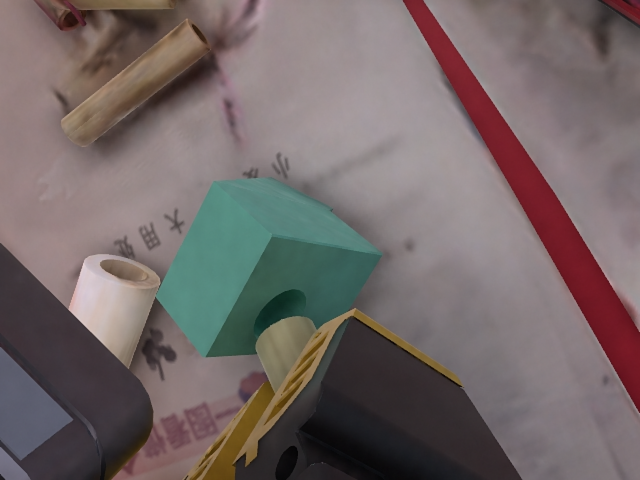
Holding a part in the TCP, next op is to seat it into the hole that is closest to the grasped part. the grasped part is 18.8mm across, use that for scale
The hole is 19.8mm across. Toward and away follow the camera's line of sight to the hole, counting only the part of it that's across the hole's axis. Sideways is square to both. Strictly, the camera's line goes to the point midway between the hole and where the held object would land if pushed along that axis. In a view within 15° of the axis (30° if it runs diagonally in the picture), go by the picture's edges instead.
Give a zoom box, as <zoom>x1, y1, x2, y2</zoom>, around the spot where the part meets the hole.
<zoom>190, 260, 320, 390</zoom>
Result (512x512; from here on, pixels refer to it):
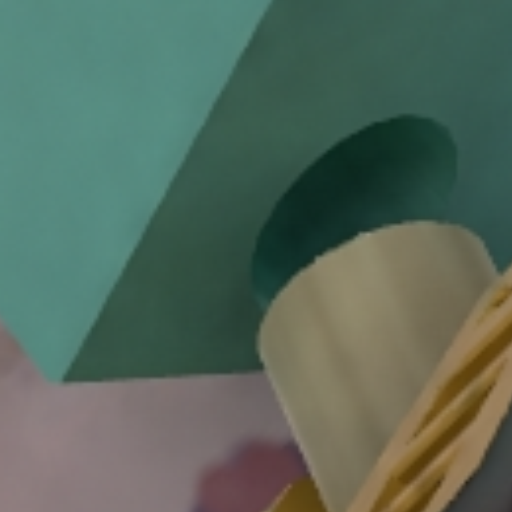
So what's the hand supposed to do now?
Tilt the part's rear end 15° right, pivoting on its leading end. Shift the part 3.3 mm right. Then guide it straight in.
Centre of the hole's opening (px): (356, 219)
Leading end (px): (372, 298)
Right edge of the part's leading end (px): (478, 233)
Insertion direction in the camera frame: [-0.62, -0.54, 0.57]
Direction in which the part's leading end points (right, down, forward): [-0.41, -0.68, 0.60]
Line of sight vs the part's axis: 60°
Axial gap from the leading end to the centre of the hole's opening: 6.4 mm
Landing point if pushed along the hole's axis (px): (324, 246)
